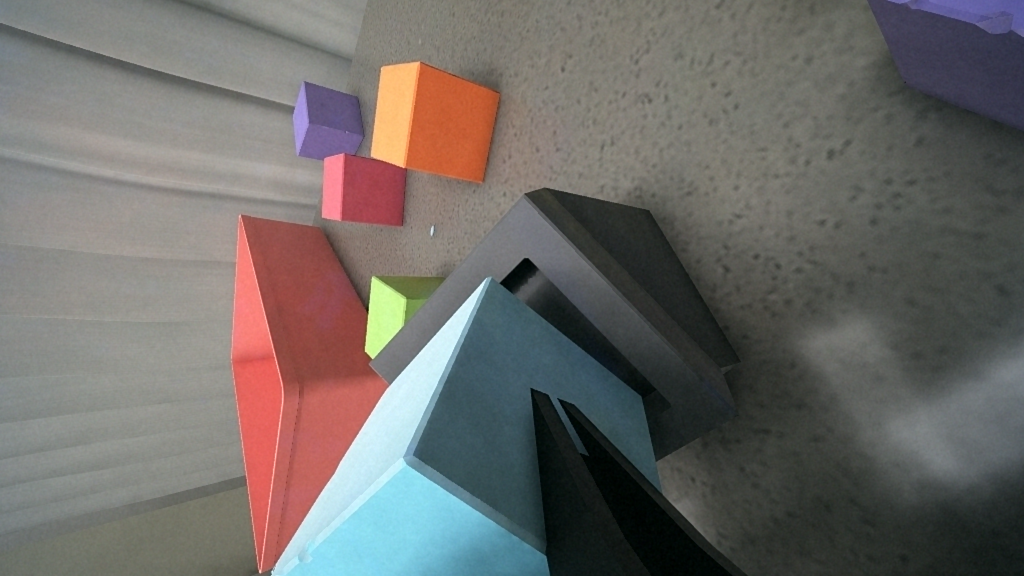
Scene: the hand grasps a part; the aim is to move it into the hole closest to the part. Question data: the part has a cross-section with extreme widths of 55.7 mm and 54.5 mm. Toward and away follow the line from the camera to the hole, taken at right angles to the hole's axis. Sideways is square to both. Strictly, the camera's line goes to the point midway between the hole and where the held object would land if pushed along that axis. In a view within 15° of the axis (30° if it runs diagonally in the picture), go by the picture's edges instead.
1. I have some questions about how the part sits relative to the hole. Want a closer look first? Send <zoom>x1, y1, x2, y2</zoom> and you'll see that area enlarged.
<zoom>290, 96, 770, 576</zoom>
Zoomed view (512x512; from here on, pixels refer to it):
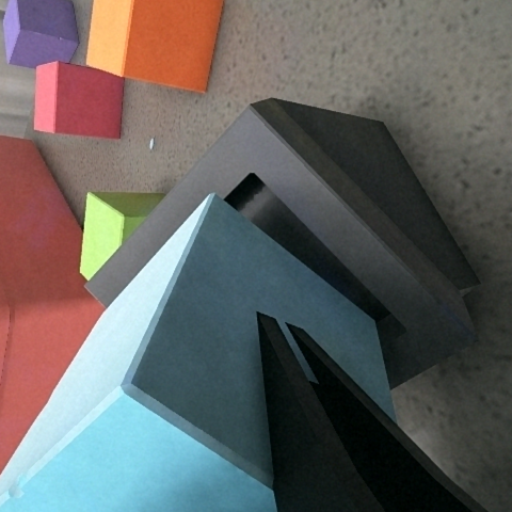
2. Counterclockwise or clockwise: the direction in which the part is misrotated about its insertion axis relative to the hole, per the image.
counterclockwise
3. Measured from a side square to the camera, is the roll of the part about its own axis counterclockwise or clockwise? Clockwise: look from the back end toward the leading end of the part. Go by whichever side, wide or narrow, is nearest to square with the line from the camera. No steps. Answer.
Clockwise
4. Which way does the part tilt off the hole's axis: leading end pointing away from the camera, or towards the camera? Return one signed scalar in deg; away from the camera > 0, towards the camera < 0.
-4.4
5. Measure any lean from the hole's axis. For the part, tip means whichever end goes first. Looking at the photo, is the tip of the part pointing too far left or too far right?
It's pointing too far left.
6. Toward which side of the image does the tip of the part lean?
Left
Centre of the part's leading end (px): x=231, y=316
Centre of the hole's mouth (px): x=256, y=309
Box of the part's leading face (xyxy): [101, 189, 376, 413]
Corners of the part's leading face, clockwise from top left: x=213, y=189, x=376, y=320, x=246, y=413, x=101, y=313
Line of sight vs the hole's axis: 34.2°
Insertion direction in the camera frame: [0.29, -0.29, 0.91]
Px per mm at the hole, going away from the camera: 2.9
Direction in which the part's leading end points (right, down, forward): [0.14, -0.44, 0.89]
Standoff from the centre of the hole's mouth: 8.3 mm
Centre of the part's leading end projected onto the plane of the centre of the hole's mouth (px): x=240, y=302
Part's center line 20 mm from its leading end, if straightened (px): x=207, y=361
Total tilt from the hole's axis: 11.8°
